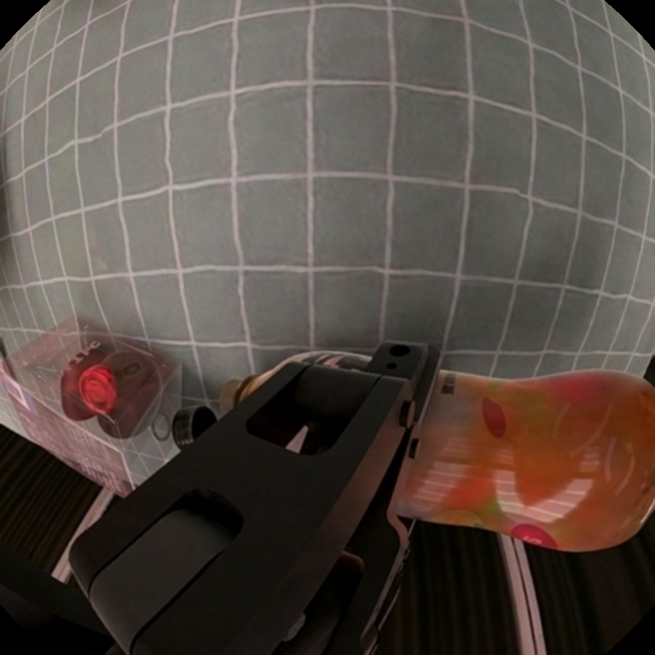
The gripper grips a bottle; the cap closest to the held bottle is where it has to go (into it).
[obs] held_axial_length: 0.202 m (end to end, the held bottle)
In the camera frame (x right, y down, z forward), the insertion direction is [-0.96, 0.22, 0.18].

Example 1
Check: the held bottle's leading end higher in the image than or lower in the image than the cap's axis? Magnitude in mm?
higher, 17.2 mm
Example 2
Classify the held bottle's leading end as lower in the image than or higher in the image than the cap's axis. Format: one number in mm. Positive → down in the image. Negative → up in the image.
-17.2
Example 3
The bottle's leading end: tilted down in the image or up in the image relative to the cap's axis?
up
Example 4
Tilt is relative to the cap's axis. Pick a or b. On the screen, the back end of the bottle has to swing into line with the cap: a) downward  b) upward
b
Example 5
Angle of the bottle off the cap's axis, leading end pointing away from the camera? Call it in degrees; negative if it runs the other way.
15
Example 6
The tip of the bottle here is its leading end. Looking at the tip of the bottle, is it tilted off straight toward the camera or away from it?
Away
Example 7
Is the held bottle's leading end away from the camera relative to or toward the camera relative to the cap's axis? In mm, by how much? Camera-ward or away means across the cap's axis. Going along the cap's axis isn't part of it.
toward, 12.5 mm
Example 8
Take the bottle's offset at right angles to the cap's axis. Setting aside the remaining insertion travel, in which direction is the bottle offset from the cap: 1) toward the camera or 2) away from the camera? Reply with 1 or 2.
1
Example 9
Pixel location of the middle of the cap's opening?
(206, 429)
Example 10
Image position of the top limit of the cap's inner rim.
(203, 408)
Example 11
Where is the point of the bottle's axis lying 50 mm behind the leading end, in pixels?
(309, 418)
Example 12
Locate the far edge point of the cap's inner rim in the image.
(218, 427)
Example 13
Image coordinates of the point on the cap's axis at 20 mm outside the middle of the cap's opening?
(231, 427)
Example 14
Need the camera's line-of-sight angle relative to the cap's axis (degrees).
53°
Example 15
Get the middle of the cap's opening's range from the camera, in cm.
19.7 cm
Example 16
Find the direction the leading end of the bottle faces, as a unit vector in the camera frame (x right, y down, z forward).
[-0.88, -0.06, 0.48]
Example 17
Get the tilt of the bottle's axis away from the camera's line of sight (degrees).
46°
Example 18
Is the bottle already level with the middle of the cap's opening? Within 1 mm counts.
no
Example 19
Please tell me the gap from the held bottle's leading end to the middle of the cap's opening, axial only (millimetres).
32.2 mm
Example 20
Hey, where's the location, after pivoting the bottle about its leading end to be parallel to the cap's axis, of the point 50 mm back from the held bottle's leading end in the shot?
(319, 383)
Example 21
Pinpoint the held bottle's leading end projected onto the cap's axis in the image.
(249, 425)
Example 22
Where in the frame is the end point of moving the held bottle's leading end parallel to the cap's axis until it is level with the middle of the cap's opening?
(190, 403)
